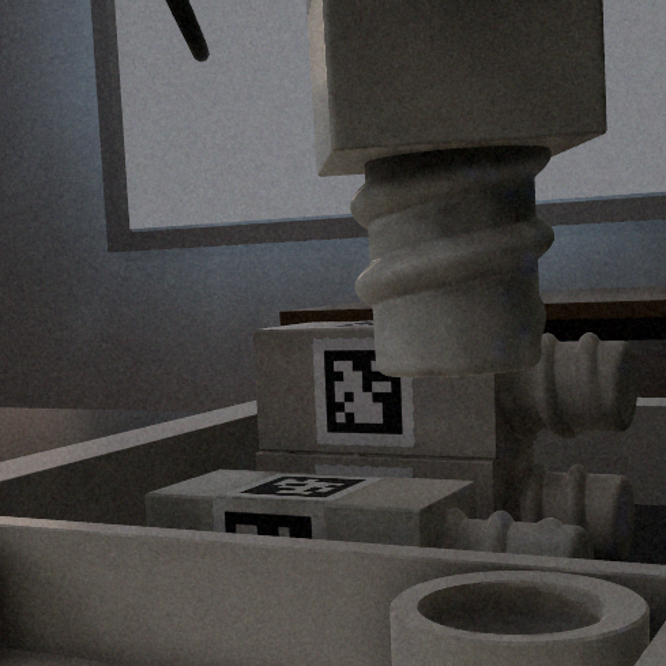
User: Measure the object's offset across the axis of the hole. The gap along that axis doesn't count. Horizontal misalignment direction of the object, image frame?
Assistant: left

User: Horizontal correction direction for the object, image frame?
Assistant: right

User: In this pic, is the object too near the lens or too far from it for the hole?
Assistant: Too near

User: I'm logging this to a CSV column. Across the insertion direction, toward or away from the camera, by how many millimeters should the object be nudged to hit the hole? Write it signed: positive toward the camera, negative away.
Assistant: -1.6

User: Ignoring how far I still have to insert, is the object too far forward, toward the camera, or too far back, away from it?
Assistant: It's too far forward.
